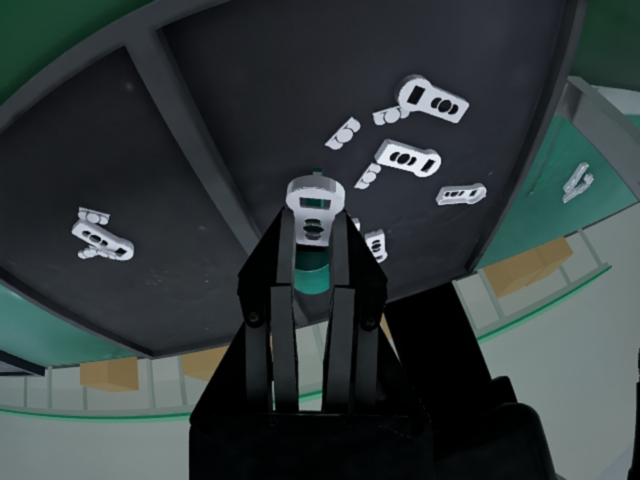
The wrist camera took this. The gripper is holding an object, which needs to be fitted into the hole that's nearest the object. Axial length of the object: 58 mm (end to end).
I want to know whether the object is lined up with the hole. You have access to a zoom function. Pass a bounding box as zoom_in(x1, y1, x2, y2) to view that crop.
zoom_in(280, 140, 410, 270)
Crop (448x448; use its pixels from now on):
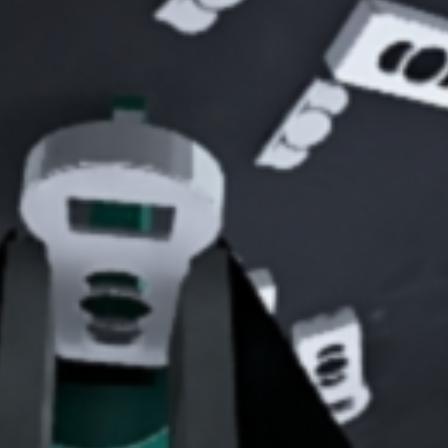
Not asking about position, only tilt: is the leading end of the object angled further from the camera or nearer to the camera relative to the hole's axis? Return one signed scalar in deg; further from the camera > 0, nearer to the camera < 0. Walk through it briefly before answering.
If it were straight, the object would be seen about 33° from end-on
It's seen about 23° from end-on
Its rear end leans 33 - 23 = 10° nearer to the camera, so its leading end points further from the camera
Final answer: 10
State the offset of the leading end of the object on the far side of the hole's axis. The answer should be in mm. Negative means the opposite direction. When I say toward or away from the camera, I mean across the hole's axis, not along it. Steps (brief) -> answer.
Leading end at (114, 341), hole at (99, 362)
Gap along the axis ≈ 4.0 mm
Pushed straight in, it lands at (115, 354)
Its miss has a component of 6.4 px further from the camera
Scale that way ≈ 5.14 px/mm
Offset = 6.4 / 5.14 = 1.2 mm
Final answer: 1.2
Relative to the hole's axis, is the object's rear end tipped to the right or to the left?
right
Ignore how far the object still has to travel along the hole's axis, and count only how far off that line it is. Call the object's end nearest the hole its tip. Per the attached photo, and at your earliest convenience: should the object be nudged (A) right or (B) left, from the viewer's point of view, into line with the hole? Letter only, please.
B
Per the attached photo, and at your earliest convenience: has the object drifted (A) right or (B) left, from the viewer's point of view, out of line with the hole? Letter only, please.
A
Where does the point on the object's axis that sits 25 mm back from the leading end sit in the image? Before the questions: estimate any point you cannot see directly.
(118, 270)
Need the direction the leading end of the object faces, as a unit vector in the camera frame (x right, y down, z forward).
[-0.04, 0.39, 0.92]
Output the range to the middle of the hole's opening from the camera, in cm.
17.1 cm
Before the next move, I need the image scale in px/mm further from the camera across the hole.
5.2
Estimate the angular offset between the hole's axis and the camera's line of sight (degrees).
32°
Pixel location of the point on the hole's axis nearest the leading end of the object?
(97, 349)
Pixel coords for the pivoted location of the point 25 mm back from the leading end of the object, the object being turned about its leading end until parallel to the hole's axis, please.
(102, 245)
